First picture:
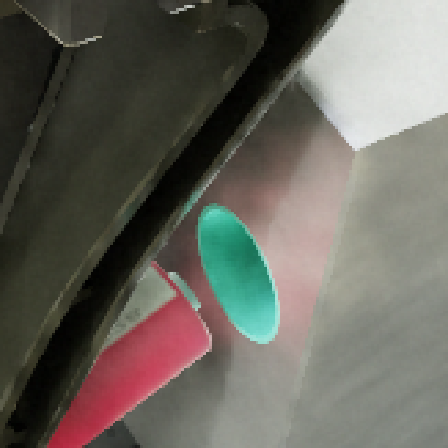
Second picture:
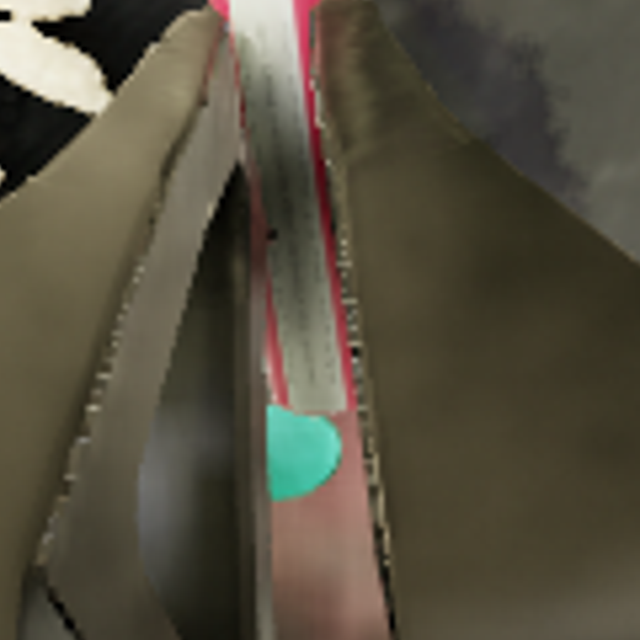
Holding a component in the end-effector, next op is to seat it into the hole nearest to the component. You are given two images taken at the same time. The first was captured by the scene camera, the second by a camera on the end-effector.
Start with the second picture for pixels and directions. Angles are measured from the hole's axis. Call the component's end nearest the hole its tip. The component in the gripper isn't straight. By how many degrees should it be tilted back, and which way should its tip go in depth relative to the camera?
20°, tip away from the camera

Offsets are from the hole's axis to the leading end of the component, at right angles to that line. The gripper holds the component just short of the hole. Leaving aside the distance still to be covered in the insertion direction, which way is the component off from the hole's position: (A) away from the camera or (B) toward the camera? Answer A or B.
A

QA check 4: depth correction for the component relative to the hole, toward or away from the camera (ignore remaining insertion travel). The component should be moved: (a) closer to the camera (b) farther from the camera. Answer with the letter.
a

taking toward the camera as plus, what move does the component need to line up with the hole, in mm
+3.8 mm

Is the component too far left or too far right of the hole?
right

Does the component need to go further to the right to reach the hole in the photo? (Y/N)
N
